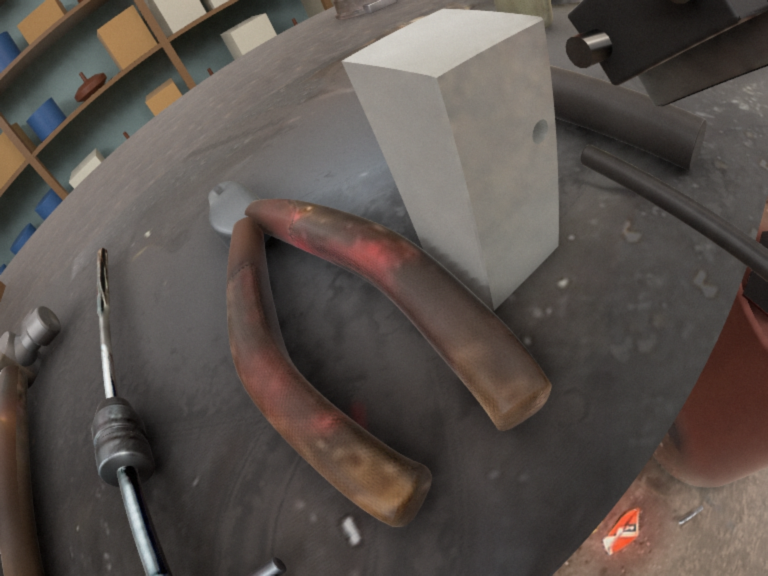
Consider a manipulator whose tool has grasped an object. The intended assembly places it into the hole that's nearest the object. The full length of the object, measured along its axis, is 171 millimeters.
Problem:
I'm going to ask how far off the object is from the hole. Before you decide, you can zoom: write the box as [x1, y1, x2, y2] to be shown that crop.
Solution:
[490, 20, 730, 260]
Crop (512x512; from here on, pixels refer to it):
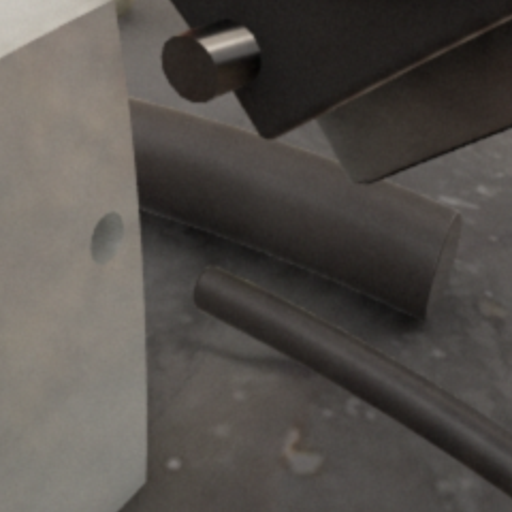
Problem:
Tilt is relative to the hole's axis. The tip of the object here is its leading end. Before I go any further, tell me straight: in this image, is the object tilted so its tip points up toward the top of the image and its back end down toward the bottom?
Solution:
Yes
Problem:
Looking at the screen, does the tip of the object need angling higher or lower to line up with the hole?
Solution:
Lower
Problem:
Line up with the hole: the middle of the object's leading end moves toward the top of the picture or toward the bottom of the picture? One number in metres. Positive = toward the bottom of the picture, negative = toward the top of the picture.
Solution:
-0.0008
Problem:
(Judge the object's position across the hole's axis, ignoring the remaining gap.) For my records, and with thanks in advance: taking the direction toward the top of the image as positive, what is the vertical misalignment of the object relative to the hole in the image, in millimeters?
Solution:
-0.8 mm
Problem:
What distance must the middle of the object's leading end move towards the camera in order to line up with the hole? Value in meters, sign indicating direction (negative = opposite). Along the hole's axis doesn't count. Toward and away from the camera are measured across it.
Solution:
0.0016
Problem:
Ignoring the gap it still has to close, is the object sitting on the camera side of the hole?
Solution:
No
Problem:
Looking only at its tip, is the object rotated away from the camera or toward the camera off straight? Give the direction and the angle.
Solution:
Away from the camera, 2.2°
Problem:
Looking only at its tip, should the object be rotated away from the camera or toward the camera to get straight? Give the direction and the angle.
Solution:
Toward the camera, 2.2°
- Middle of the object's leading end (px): [202, 285]
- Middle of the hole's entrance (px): [107, 238]
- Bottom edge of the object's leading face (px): [193, 307]
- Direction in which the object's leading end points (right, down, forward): [-0.52, -0.57, 0.63]
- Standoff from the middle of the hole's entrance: 0.0115 m
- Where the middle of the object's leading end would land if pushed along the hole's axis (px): [112, 248]
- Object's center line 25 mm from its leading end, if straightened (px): [424, 395]
